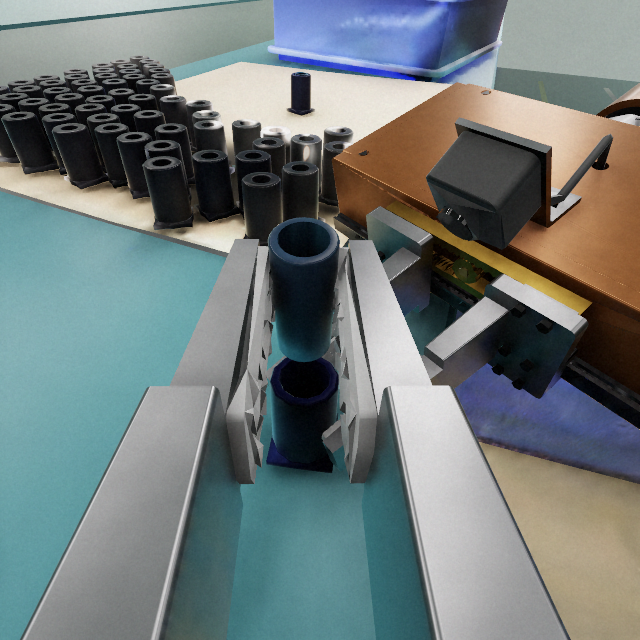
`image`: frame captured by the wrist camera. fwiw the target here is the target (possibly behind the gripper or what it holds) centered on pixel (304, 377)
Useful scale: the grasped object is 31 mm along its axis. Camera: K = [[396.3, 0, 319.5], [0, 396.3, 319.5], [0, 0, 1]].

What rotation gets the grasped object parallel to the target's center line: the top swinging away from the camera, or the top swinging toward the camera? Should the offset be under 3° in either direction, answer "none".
away
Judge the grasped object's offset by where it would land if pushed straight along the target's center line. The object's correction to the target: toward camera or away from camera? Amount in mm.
Away from camera, 4.1 mm.
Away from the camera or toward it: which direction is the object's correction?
Away from the camera.
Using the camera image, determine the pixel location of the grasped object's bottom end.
[304, 340]
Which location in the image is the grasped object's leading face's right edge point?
[330, 340]
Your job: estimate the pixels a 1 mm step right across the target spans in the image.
3.7
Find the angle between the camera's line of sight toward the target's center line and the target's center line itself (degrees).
40°
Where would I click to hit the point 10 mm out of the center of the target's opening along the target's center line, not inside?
[305, 351]
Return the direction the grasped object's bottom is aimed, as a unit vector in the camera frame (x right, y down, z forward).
[-0.03, 0.61, 0.79]
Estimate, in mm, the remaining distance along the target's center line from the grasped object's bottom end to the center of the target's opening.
18.3 mm
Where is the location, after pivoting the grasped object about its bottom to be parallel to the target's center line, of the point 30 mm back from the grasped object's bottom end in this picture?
[305, 225]
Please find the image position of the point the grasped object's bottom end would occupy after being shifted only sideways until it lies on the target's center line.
[305, 328]
